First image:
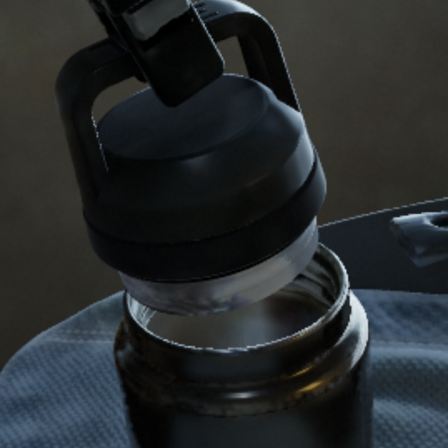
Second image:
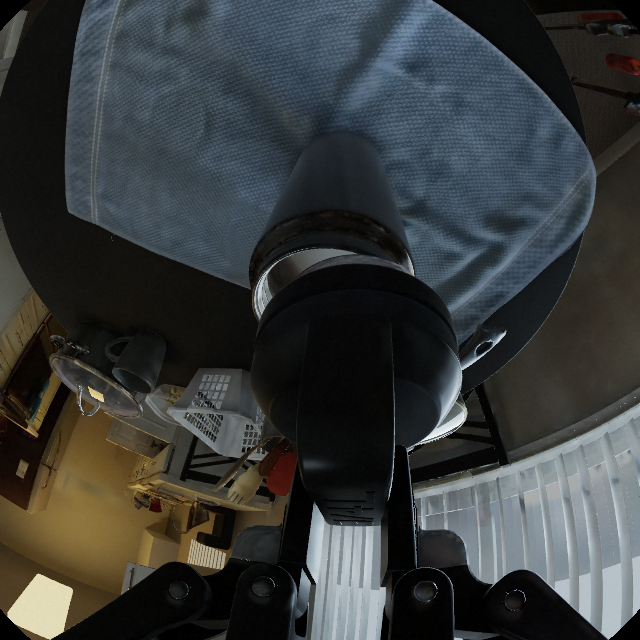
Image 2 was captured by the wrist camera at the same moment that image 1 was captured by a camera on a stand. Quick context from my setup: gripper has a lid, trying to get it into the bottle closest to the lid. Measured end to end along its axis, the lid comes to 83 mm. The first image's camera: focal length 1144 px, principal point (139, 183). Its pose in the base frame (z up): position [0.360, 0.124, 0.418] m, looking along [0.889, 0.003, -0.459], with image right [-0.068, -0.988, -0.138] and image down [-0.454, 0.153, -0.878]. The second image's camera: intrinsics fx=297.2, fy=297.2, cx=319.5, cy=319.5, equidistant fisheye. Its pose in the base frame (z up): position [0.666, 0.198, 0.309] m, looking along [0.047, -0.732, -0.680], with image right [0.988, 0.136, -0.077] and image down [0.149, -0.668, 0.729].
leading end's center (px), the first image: (218, 251)
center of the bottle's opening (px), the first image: (234, 284)
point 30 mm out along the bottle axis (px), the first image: (224, 204)
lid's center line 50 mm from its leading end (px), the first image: (182, 122)
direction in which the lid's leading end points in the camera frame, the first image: [0.26, 0.84, 0.48]
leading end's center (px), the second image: (355, 322)
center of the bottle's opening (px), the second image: (329, 313)
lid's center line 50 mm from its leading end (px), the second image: (354, 419)
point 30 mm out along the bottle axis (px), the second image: (324, 366)
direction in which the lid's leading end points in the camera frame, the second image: [0.09, -0.63, 0.77]
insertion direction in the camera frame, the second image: [0.08, -0.73, 0.68]
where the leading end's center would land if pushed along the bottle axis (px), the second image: (355, 312)
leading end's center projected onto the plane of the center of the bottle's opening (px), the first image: (220, 266)

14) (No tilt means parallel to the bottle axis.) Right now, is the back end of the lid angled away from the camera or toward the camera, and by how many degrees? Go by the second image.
Toward the camera, 8 degrees

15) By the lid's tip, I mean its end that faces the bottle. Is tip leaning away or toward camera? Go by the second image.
away

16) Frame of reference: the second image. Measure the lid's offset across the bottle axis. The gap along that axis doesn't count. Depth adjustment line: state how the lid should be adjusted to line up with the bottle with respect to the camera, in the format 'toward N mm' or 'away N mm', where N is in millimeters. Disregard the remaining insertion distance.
away 1 mm

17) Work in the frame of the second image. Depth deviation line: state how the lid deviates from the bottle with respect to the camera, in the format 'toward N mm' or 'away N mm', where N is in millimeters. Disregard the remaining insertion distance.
toward 1 mm

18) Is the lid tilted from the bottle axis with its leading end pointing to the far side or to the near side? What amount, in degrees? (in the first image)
far side, 2°

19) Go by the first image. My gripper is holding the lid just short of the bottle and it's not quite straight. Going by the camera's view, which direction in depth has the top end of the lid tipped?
Toward the camera
